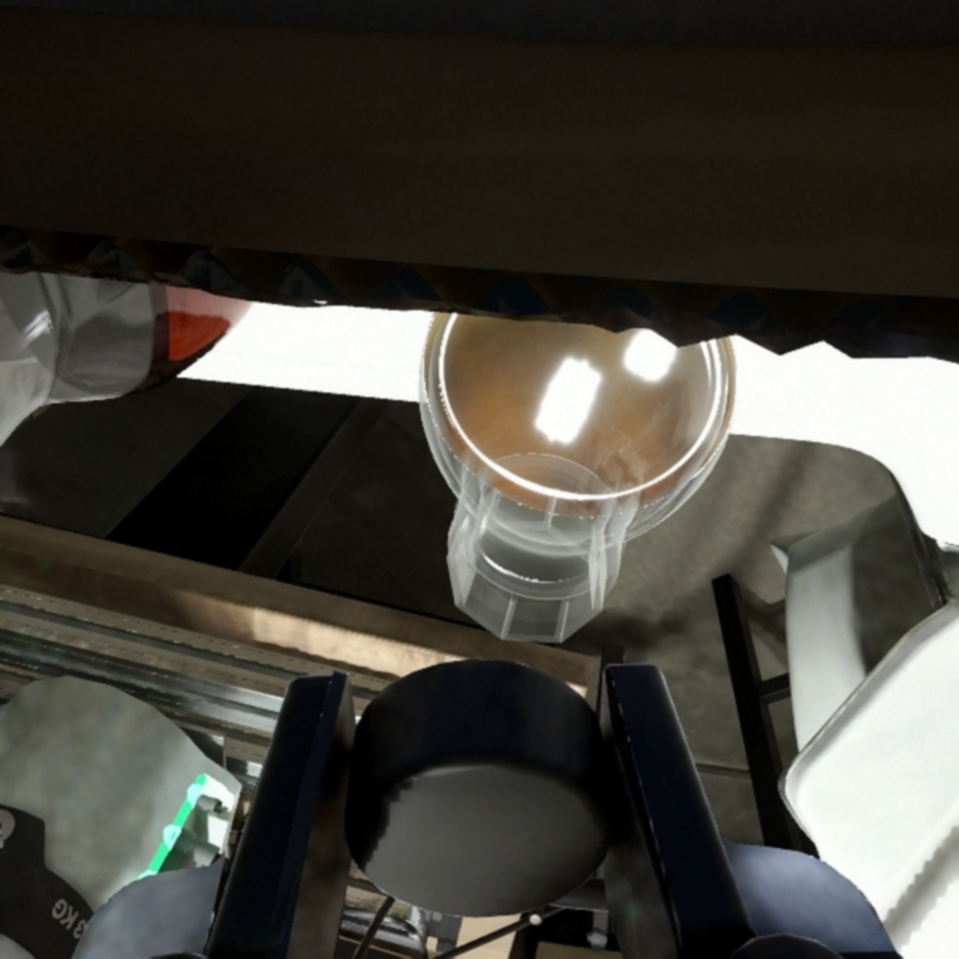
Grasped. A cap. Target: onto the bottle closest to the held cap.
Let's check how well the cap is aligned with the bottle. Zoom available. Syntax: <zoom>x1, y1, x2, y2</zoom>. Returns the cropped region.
<zoom>210, 330, 770, 890</zoom>
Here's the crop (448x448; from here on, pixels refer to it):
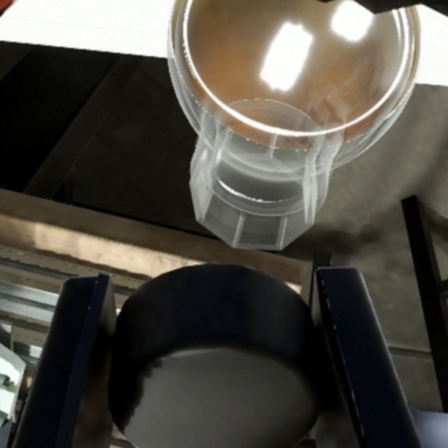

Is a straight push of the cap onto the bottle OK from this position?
No. Tilt the cap's rear end 11° left, pivoting on its leading end. Then push it straight on.

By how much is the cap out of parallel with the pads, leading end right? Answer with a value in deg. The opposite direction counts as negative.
1

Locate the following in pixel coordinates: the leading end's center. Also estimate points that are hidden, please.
[215, 334]

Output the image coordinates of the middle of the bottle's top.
[250, 203]

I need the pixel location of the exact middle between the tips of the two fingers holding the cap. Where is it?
[212, 314]

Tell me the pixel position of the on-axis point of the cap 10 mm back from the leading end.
[215, 392]

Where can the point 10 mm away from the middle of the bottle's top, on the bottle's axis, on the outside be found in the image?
[241, 239]

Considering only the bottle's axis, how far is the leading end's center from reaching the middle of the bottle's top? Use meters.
0.032 m

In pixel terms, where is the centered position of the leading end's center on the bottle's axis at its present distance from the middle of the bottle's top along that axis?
[217, 336]

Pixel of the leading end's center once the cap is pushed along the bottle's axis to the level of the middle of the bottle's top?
[248, 202]
